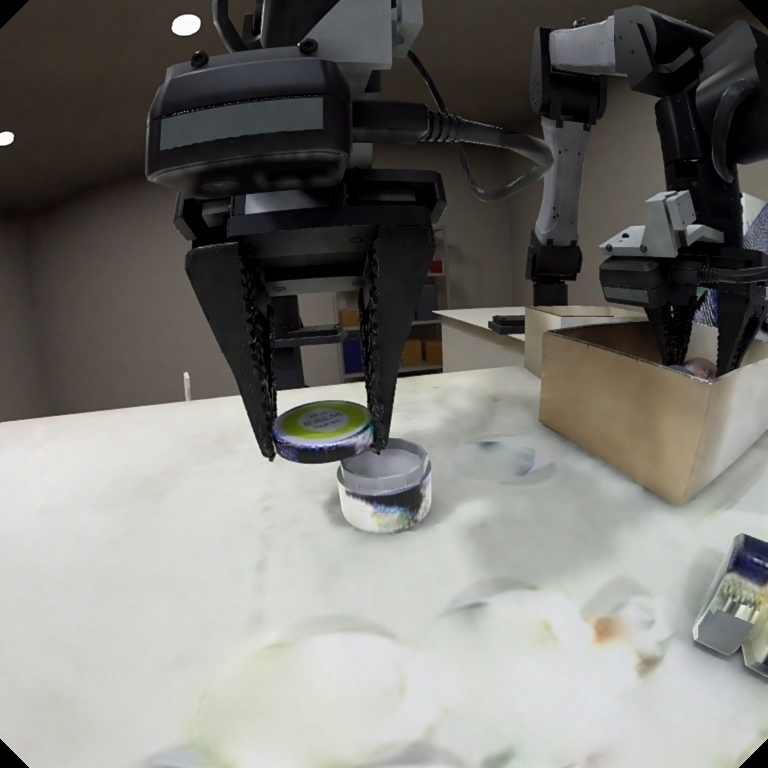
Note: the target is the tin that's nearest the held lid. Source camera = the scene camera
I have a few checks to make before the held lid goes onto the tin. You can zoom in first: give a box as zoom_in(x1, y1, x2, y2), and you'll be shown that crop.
zoom_in(110, 250, 480, 620)
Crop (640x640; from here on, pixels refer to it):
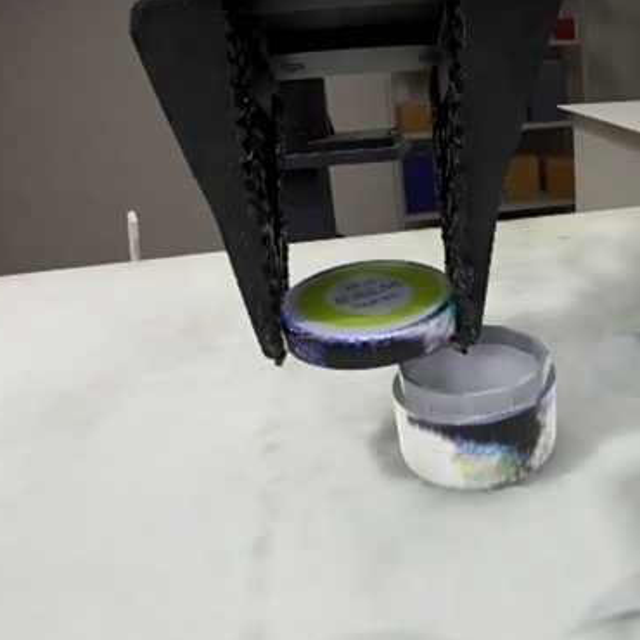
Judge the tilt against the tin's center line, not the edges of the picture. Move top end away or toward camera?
away
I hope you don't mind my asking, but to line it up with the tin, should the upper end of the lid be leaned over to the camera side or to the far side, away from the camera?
Far side
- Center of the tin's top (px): [472, 356]
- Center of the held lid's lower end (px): [370, 321]
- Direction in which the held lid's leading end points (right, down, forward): [0.03, 0.94, 0.35]
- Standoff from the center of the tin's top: 11 mm
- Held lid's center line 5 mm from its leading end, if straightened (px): [367, 301]
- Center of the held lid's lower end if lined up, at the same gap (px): [469, 311]
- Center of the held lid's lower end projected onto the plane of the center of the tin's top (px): [376, 365]
